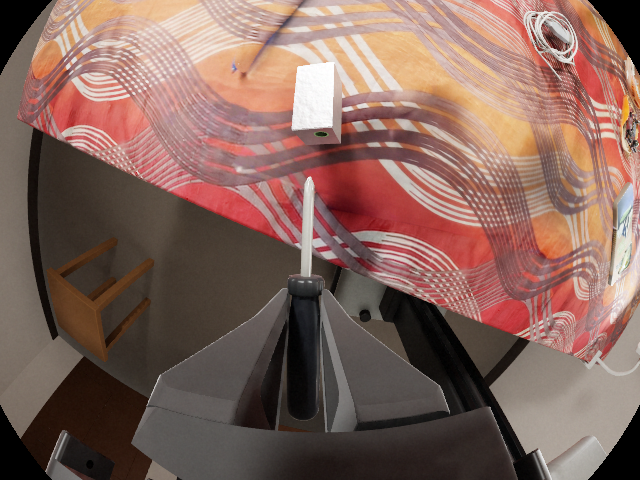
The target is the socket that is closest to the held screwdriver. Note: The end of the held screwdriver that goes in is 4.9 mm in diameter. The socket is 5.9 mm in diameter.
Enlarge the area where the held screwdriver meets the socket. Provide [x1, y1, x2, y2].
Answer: [230, 100, 390, 260]
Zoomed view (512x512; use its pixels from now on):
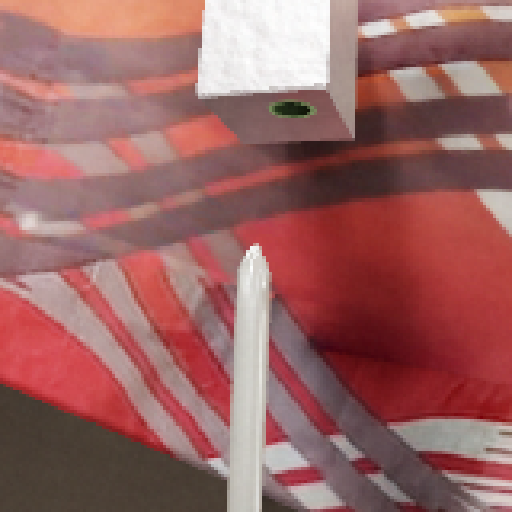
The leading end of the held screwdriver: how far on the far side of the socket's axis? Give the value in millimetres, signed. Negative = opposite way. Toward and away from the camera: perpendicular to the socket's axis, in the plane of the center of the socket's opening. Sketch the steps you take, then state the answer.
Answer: Leading end at x=255, y=246, socket at x=291, y=109
Gap along the axis ≈ 22.7 mm
Pushed straight in, it lands at x=263, y=99
Its miss has a component of 9.4 px nearer to the camera
Scale that way ≈ 2.54 px/mm
Offset = 9.4 / 2.54 = 3.7 mm
Answer: -3.7
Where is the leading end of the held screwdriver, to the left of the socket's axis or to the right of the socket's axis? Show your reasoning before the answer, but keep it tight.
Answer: Leading end at x=255, y=246, socket at x=291, y=109
Gap along the axis ≈ 22.7 mm
Pushed straight in, it lands at x=263, y=99
Its miss has a component of 29.0 px to the left
Scale that way ≈ 6.72 px/mm
Offset = 29.0 / 6.72 = 4.3 mm
Answer: Left
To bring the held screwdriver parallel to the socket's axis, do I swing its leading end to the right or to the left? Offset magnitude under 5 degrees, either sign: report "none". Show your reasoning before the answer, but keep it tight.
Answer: Leading end at x=255, y=246
30 mm back along its center line: x=246, y=458
If it were straight, that would be at x=245, y=458
The difference has a component of 0.4 px to the right
At about 7.17 px/mm, that's 0.4 / 7.17 = 0.1 mm
Its rear end leans asin(0.1 / 30) = 0° that way
Answer: none
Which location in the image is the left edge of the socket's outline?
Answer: x=272, y=108
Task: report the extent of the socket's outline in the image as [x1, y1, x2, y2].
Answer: [272, 102, 311, 116]
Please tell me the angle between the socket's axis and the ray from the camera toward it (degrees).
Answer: 67
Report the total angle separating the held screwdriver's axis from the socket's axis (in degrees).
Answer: 0
